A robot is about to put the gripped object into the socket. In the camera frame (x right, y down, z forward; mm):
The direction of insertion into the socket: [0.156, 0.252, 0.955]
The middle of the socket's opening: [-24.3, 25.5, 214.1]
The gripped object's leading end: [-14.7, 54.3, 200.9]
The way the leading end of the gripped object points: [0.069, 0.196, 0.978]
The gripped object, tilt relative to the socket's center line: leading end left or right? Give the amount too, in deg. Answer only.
left, 5 degrees

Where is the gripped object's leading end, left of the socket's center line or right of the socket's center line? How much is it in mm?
right, 10 mm

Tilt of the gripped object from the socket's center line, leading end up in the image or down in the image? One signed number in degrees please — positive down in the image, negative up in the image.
-3

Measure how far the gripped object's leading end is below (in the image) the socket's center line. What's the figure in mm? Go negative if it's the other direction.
31
